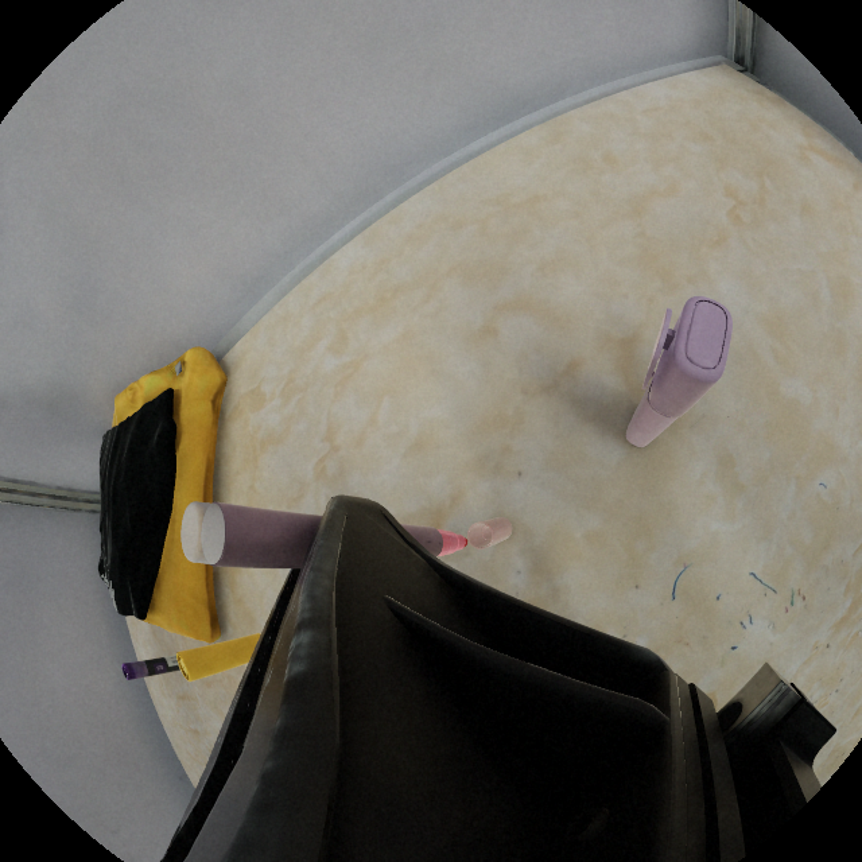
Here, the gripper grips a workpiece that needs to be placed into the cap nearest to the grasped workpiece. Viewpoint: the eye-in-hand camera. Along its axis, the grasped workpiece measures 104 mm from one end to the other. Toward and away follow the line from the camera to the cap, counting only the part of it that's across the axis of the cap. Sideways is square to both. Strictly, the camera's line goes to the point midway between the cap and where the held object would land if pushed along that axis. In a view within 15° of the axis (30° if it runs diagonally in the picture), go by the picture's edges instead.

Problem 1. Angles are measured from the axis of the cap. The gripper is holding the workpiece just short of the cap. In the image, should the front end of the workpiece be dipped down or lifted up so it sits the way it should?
up

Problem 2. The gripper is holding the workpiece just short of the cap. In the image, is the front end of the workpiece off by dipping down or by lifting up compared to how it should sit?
down

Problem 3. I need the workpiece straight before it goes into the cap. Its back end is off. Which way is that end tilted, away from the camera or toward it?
Away from the camera.

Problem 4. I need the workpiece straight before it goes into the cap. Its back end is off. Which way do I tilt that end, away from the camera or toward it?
Toward the camera.

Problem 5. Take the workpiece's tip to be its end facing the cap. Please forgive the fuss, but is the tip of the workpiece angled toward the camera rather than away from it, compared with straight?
Yes
